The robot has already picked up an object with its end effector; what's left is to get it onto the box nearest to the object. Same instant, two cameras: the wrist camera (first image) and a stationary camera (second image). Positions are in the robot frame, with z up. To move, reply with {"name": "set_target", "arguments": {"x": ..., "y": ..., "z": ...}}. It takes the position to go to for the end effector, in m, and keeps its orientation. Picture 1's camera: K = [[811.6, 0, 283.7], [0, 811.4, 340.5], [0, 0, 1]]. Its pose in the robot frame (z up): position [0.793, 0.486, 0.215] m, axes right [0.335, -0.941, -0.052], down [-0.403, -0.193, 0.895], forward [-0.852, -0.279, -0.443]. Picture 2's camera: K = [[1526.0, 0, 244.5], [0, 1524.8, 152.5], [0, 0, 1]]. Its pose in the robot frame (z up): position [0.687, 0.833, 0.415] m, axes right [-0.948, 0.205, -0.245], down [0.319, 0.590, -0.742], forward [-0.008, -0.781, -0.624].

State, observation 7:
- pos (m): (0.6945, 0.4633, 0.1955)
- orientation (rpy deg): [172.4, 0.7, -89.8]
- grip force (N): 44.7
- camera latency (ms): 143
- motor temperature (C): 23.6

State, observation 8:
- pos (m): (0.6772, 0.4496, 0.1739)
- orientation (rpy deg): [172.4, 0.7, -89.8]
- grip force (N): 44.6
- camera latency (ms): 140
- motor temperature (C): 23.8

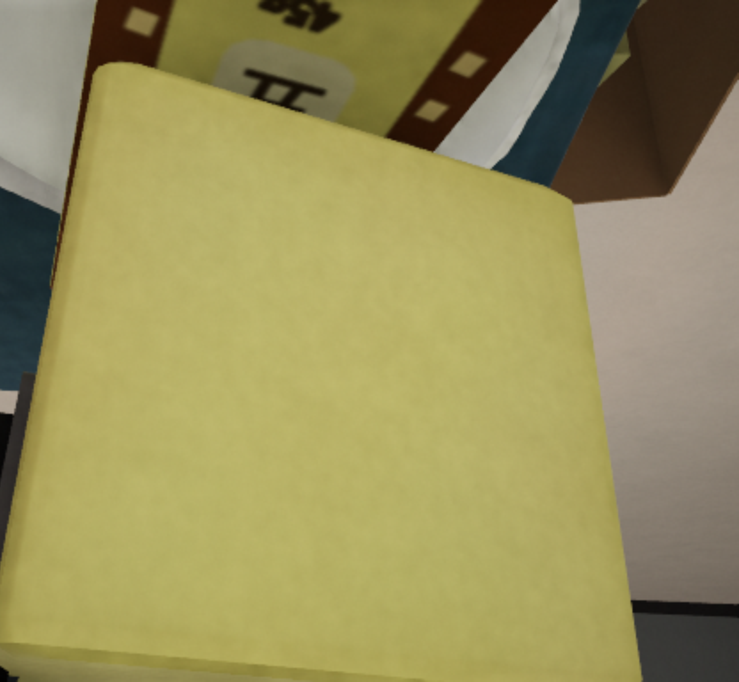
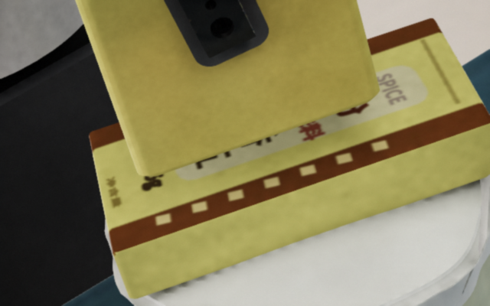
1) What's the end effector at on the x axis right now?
0.6772 m
